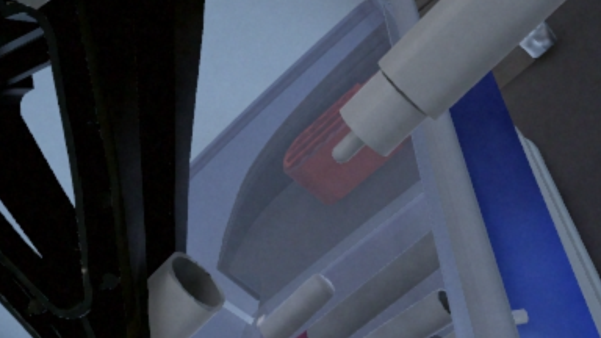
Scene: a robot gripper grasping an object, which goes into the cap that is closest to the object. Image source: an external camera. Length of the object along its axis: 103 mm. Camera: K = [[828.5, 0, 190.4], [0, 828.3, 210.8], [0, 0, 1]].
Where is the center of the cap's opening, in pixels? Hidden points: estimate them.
[196, 281]
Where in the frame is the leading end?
[335, 160]
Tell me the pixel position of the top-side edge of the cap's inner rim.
[174, 258]
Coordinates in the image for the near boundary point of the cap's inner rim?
[186, 291]
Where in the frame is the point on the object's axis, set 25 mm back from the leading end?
[454, 44]
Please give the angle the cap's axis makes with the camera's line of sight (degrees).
65°
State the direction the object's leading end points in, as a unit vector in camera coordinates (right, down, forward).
[-0.64, 0.66, 0.39]
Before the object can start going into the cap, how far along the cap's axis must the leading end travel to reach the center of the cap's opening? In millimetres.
32 mm
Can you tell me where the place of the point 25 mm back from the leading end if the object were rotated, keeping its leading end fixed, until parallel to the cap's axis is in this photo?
[454, 44]
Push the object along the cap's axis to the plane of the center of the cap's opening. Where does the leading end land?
[205, 285]
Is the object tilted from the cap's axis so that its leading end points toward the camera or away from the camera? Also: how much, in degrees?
away, 1°
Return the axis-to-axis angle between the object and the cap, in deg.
1°
